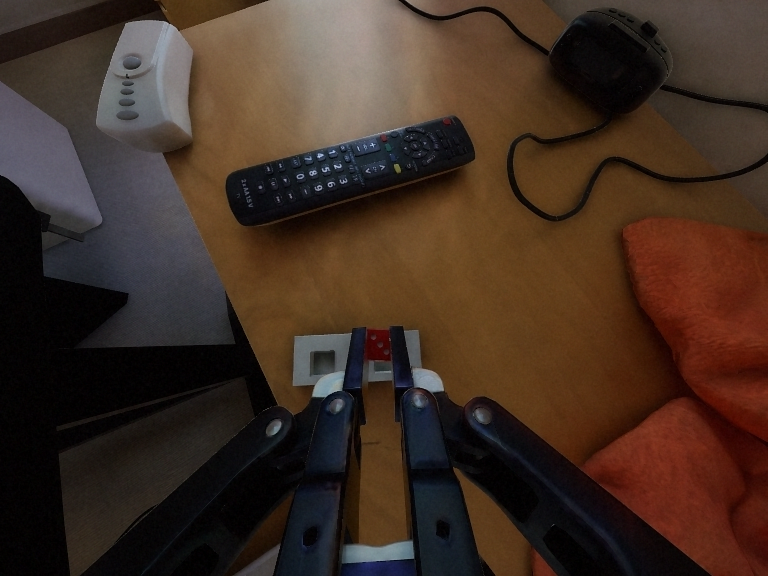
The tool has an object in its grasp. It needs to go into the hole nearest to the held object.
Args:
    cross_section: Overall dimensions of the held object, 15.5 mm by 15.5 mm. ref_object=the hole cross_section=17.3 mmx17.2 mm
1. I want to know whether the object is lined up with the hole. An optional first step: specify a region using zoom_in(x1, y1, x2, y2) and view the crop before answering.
zoom_in(340, 300, 450, 410)
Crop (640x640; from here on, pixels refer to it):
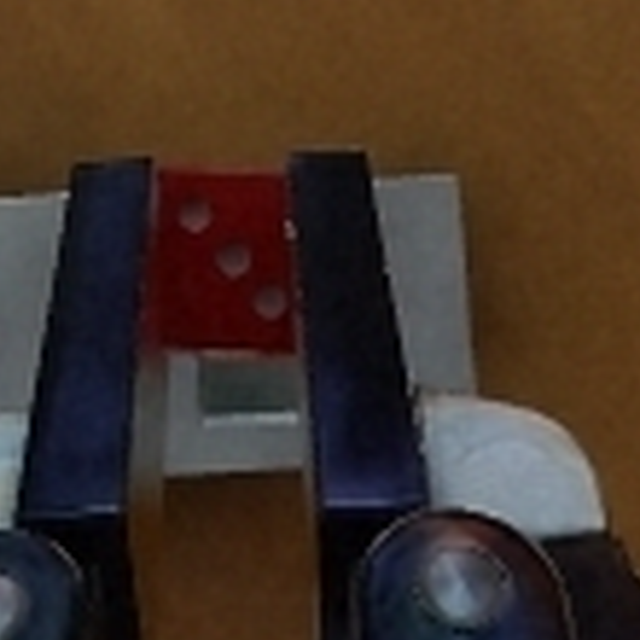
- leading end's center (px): (238,275)
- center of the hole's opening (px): (265,349)
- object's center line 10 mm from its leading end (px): (234,263)
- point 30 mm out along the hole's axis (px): (276,379)
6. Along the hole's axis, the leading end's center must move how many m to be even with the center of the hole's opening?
Can't tell exactly from nearly end-on: roughly 0.0220 to 0.0400 m. A look from the side would help.
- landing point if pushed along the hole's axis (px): (234,263)
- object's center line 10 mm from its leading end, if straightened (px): (240,280)
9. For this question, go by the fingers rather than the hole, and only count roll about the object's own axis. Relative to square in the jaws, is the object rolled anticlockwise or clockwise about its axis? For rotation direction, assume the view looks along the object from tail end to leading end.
clockwise
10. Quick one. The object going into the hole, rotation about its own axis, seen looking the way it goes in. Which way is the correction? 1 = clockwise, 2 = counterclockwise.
2
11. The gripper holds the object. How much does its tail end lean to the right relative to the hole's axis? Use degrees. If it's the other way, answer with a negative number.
-3.0
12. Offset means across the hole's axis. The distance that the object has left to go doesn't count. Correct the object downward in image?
Yes
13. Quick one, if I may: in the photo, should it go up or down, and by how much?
Down, 10.3 mm
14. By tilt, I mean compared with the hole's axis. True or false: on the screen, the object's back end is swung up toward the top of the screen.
True
